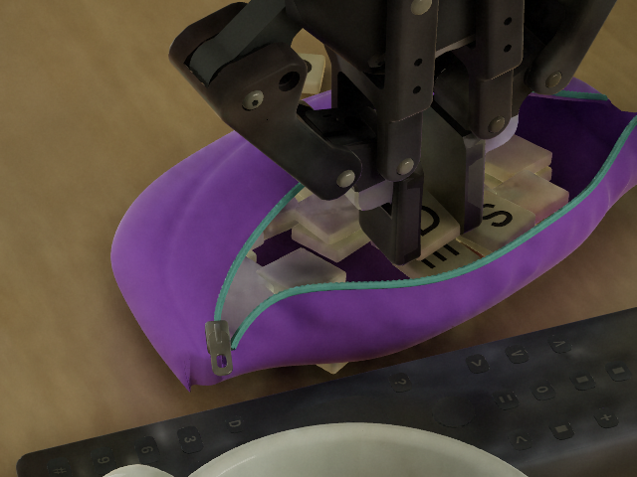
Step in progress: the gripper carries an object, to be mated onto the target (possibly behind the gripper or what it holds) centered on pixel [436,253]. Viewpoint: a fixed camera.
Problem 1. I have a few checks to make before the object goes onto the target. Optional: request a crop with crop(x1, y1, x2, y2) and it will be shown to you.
crop(320, 170, 530, 380)
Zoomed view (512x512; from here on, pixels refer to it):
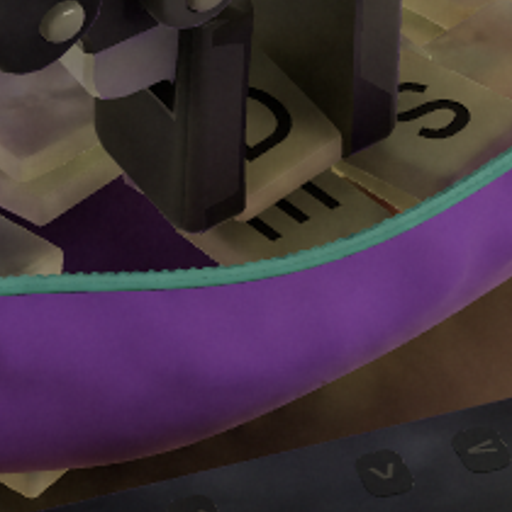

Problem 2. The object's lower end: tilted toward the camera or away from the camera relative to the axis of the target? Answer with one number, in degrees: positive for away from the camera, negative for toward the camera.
9

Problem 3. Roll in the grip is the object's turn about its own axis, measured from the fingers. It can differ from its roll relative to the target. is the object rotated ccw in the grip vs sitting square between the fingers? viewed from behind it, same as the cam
yes

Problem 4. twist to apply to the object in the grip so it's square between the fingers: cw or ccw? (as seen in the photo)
cw

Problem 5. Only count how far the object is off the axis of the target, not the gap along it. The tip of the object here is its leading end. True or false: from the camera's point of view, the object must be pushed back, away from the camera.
False

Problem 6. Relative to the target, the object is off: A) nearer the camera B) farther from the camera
B

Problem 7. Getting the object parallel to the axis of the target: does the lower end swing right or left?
Left

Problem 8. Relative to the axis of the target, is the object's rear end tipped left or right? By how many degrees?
Left, 3°

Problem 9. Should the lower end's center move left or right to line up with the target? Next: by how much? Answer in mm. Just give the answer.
Right, 4.8 mm

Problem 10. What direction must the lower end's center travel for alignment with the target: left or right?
Right
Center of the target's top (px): [284, 205]
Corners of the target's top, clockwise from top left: [168, 196], [289, 135], [399, 214], [278, 278]
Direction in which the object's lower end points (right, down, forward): [0.04, 0.68, 0.73]
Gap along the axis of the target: 4.1 mm
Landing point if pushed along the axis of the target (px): [245, 171]
